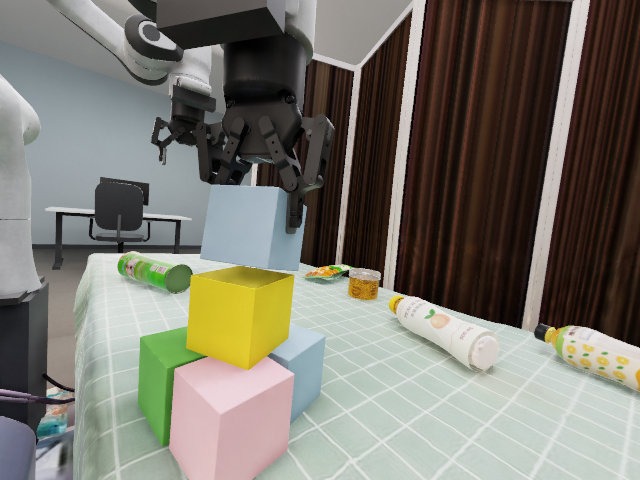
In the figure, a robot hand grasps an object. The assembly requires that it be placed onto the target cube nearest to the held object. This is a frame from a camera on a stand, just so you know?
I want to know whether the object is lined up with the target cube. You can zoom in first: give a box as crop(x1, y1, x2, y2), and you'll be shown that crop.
crop(150, 160, 360, 370)
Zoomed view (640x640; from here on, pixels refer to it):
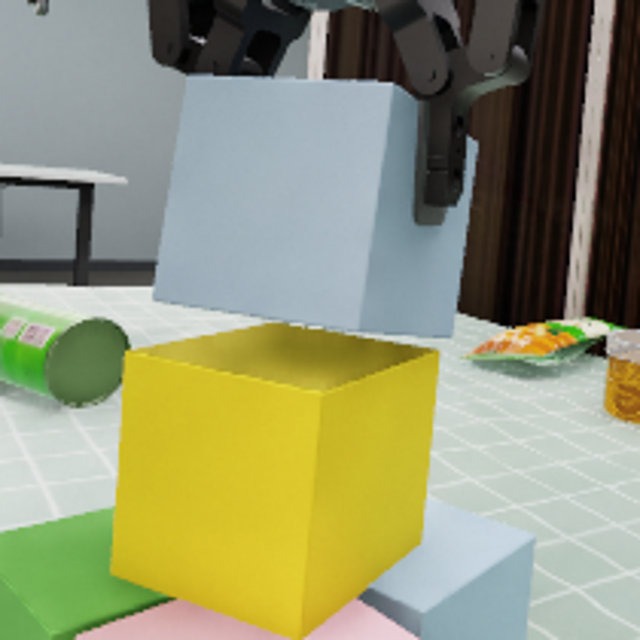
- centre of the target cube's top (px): (295, 348)
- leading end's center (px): (313, 323)
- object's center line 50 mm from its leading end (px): (336, 170)
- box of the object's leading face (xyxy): [146, 304, 454, 339]
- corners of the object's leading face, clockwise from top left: (146, 304), (281, 316), (454, 339), (358, 333)
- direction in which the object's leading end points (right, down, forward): [-0.12, 0.99, -0.10]
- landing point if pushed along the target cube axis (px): (311, 351)
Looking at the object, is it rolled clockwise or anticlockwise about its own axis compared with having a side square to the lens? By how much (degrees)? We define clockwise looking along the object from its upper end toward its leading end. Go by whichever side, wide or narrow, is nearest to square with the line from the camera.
clockwise, 31.1°
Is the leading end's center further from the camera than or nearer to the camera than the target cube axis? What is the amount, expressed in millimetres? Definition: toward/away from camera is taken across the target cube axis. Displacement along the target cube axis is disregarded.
Unclear from this view: somewhere between 7.0 mm nearer and 12.0 mm further. I'd look again from closer, or from another side.
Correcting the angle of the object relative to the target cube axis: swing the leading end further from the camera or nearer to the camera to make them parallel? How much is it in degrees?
further, 9.5°
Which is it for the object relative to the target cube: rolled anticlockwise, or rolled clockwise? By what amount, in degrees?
anticlockwise, 2.8°
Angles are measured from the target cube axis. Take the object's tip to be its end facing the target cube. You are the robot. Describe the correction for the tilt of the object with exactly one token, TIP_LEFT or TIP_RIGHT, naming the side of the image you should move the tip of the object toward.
TIP_RIGHT
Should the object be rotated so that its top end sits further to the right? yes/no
no
